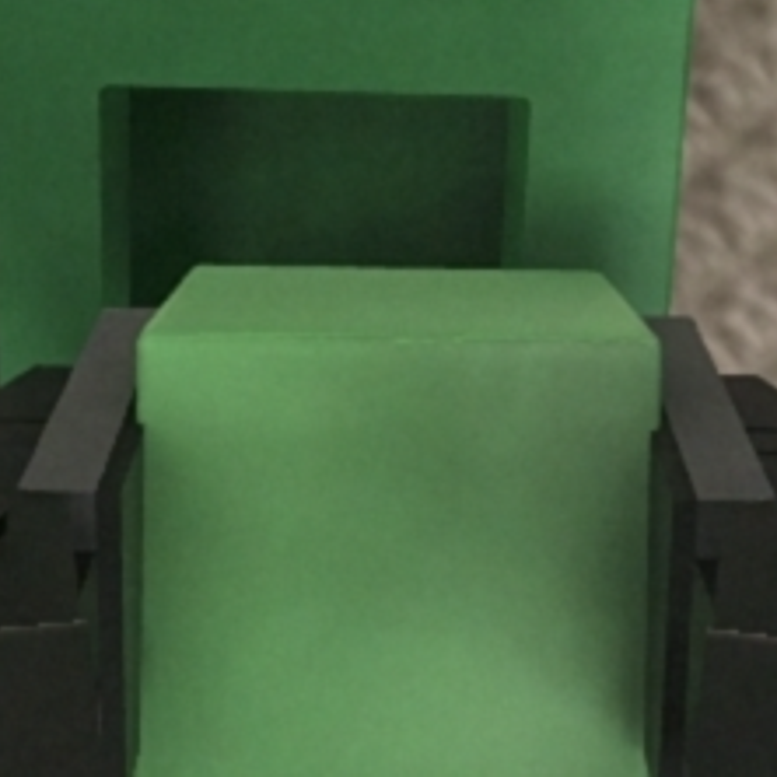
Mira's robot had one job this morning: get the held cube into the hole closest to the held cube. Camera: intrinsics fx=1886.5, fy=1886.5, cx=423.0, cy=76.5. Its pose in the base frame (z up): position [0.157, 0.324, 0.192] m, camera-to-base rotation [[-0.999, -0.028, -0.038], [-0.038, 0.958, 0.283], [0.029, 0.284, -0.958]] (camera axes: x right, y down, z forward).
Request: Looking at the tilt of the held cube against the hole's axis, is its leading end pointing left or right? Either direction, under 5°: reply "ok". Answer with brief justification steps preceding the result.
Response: Leading end at x=394, y=472
30 mm back along its center line: x=395, y=570
If it were straight, that would be at x=400, y=672
The difference has a component of 6.7 px left
At about 13.88 px/mm, that's 6.7 / 13.88 = 0.5 mm
Its rear end leans asin(0.5 / 30) = 1° that way, so its leading end points right
So: ok
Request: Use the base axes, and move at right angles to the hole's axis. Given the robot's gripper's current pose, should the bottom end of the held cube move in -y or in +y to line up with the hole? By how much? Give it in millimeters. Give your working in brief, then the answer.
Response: Move right ≈ -7.7 mm, along [-1.00, -0.01, 0.00]
Move away from the camera ≈ -13.1 mm, along [-0.01, 1.00, 0.00]
y: -7.7 × -0.01 + -13.1 × 1.0 = -13.0 mm
So: 13.0 mm -y
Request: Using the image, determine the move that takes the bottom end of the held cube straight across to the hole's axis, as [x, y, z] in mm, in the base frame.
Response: [7.8, -13.0, 0.0]
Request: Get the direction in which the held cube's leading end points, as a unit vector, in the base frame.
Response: [-0.02, 0.26, -0.97]
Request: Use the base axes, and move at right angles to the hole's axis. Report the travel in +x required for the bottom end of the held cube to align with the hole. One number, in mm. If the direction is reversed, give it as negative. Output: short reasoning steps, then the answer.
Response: Move right ≈ -7.7 mm, along [-1.00, -0.01, 0.00]
Move away from the camera ≈ -13.1 mm, along [-0.01, 1.00, 0.00]
x: -7.7 × -1.0 + -13.1 × -0.01 = 7.8 mm
So: 7.8
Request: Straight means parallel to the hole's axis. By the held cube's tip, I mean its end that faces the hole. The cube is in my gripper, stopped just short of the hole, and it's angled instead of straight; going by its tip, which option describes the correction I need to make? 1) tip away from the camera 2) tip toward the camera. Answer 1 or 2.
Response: 2
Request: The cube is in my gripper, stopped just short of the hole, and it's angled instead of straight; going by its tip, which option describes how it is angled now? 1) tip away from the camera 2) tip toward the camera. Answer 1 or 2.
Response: 1
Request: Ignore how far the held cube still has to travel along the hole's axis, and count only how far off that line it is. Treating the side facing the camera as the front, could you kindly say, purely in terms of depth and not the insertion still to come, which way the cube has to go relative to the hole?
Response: Toward the front
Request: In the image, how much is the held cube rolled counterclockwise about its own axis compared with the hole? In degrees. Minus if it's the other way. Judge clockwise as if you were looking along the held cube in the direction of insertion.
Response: 1
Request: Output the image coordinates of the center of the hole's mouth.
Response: x=311, y=291
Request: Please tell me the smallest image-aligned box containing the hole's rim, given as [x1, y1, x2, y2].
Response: [98, 84, 531, 483]
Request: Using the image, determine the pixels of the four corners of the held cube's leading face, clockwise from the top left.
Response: x=191, y=263, x=603, y=270, x=595, y=678, x=185, y=673
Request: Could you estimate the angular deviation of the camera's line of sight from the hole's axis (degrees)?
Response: 23
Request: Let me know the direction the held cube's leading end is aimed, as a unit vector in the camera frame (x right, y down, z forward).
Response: [-0.02, -0.03, 1.00]
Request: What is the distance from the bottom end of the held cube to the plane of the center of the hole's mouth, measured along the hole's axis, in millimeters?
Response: 9.1
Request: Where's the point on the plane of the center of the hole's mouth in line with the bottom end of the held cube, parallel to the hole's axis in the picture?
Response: x=393, y=424
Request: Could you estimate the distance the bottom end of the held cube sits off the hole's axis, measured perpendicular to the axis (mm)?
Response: 15.2
